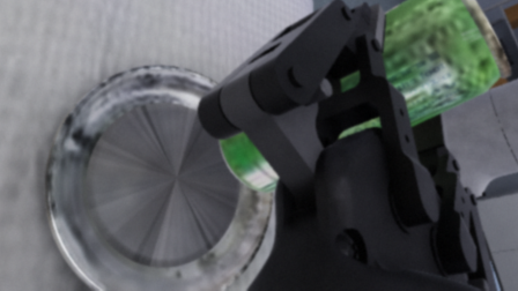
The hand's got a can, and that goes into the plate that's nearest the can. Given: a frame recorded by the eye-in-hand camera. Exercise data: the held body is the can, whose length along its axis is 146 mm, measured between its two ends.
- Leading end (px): (249, 149)
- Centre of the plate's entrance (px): (190, 172)
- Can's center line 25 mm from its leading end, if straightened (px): (280, 137)
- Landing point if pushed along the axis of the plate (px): (219, 161)
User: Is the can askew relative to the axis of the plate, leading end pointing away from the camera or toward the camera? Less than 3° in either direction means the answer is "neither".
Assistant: Toward
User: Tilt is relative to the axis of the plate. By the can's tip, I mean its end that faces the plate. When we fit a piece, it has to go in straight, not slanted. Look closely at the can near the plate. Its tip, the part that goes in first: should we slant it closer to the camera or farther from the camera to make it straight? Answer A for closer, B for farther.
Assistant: B
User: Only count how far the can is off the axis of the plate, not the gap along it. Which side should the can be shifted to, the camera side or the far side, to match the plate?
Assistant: The camera side, 21.6 mm.
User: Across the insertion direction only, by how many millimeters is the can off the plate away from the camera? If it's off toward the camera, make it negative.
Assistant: +21.6 mm
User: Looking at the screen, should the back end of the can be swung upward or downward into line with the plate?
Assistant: downward
